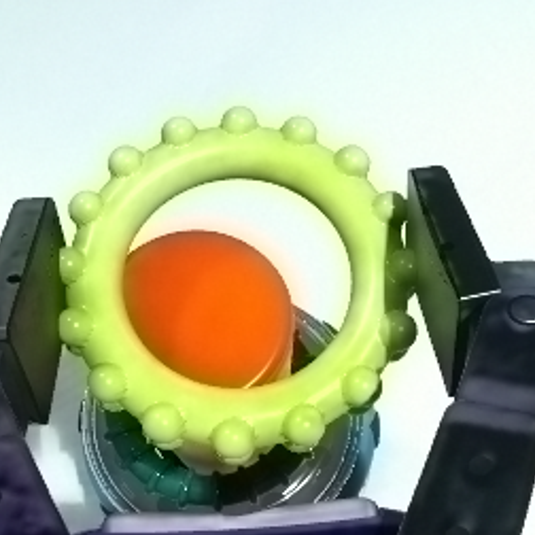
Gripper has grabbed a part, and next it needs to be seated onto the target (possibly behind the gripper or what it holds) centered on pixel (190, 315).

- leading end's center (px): (238, 290)
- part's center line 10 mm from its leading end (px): (236, 274)
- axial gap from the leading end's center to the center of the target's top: 5.6 mm
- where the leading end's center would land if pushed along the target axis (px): (239, 300)
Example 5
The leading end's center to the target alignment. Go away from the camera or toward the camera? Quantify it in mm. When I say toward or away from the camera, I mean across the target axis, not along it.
0.8 mm toward
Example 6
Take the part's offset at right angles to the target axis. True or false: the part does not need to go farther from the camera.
True
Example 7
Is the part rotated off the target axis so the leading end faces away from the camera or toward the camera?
away
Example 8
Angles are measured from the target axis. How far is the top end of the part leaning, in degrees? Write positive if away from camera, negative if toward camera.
-4°
